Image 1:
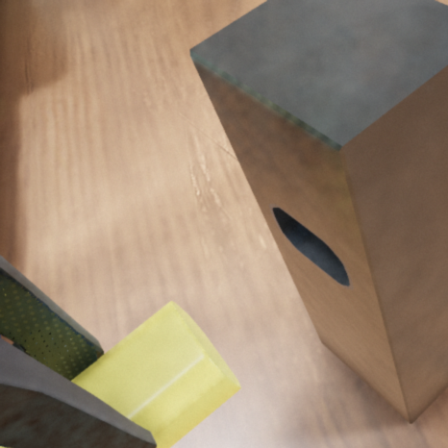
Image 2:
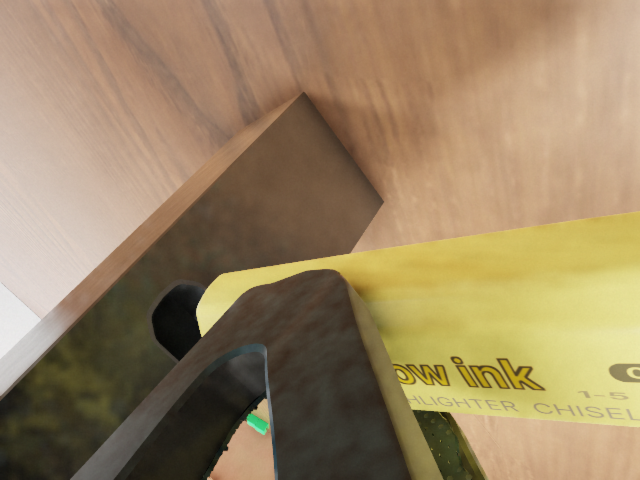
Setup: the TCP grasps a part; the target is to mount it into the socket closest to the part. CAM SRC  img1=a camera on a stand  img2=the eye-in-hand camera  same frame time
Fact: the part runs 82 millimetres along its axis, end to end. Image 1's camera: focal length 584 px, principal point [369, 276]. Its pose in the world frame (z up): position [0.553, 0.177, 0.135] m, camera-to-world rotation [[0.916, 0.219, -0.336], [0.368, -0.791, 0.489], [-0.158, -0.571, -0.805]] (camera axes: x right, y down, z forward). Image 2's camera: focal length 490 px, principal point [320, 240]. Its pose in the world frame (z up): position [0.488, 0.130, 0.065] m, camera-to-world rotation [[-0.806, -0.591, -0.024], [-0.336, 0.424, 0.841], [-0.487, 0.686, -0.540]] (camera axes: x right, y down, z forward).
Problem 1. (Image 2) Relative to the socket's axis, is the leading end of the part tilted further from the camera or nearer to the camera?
nearer
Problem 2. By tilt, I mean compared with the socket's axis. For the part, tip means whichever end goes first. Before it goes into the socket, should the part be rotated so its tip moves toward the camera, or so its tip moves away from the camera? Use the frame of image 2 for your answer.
It should be rotated so its tip moves away from the camera.
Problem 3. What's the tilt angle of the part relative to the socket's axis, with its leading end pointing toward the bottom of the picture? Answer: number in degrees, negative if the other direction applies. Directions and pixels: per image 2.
1
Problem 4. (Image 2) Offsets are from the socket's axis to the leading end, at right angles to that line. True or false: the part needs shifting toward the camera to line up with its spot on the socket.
False
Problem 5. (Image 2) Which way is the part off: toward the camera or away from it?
Toward the camera, 7.3 mm.
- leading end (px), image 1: [206, 342]
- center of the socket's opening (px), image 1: [310, 246]
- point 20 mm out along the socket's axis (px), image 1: [243, 301]
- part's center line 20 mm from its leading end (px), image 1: [125, 408]
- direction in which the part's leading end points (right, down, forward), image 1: [0.75, -0.64, 0.17]
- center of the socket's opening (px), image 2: [204, 335]
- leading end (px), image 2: [250, 336]
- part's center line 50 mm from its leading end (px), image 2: [557, 327]
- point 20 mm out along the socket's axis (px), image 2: [249, 336]
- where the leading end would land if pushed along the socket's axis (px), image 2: [174, 335]
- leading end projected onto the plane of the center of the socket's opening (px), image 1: [321, 246]
